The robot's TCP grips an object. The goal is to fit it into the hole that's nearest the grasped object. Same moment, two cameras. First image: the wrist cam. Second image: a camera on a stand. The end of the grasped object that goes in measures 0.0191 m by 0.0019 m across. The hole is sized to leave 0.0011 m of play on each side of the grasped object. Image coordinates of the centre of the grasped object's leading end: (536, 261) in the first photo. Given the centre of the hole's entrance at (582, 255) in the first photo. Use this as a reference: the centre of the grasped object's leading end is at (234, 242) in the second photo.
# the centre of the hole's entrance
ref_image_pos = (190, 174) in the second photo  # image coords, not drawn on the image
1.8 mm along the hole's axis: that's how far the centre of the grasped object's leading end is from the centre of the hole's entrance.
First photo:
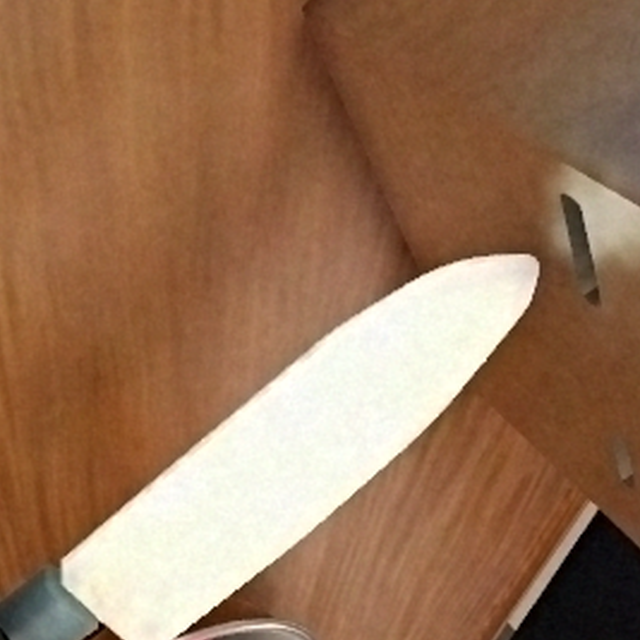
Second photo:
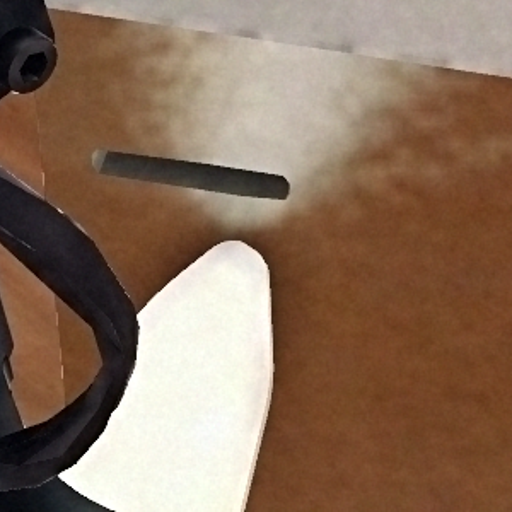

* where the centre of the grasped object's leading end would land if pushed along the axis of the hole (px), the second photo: (239, 230)
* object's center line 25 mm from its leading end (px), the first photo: (380, 380)

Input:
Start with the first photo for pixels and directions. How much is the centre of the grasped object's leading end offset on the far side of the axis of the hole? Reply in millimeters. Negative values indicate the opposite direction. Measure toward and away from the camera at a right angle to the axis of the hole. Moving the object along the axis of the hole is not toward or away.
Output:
8.2

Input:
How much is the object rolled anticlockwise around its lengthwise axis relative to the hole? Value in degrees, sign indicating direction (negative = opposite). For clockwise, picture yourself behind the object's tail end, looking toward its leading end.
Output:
21
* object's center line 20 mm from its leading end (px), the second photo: (182, 380)
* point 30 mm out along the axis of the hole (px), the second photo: (111, 382)

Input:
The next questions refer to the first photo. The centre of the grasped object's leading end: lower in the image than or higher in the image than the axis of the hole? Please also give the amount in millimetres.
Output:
2.9 mm higher

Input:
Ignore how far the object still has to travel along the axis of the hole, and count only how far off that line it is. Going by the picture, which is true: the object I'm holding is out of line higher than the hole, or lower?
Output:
higher
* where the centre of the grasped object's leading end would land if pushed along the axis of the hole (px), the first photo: (549, 252)
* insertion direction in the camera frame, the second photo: [0.22, -0.67, 0.71]

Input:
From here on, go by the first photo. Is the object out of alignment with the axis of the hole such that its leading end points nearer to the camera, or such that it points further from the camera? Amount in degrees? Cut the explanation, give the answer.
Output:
1° further
